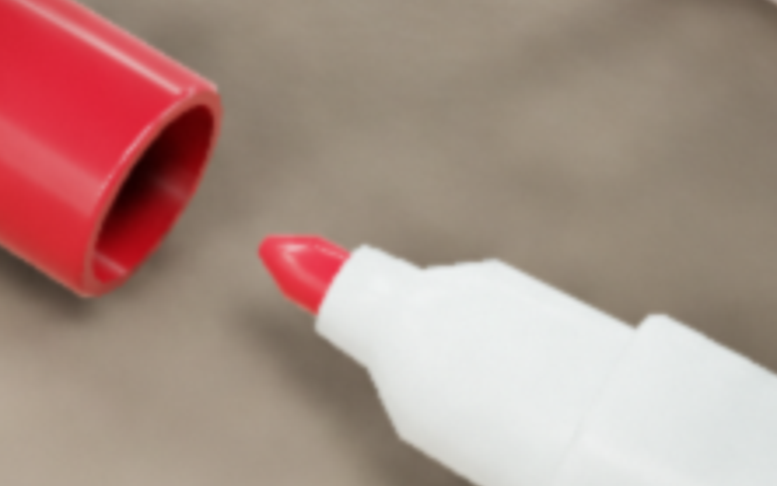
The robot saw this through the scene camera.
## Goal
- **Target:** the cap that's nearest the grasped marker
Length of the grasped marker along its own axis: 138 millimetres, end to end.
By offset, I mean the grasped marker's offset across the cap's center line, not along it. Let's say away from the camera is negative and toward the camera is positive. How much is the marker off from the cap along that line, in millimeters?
+2 mm
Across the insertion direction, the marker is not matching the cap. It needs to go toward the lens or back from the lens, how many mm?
Back from the lens, 2 mm.
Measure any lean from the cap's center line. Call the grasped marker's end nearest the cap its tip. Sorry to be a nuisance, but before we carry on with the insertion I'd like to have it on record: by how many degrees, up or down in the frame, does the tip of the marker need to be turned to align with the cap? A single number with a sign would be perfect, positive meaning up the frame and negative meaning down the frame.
+2°
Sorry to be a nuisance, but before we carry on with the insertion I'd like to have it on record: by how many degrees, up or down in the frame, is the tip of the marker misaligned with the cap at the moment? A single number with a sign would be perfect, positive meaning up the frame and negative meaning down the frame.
-2°
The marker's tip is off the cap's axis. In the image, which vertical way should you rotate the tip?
Up
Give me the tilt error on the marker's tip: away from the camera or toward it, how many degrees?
Away from the camera, 3°
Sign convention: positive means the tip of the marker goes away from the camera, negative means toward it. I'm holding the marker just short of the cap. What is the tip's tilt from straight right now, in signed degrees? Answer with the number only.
3
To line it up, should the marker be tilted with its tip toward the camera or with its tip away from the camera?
Tilt it 3° with its tip toward the camera.
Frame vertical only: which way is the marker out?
Toward the top
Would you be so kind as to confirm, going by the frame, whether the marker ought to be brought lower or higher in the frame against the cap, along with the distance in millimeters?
Lower, 1 mm
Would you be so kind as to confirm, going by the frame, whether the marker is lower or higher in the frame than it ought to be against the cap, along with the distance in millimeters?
Higher, 1 mm
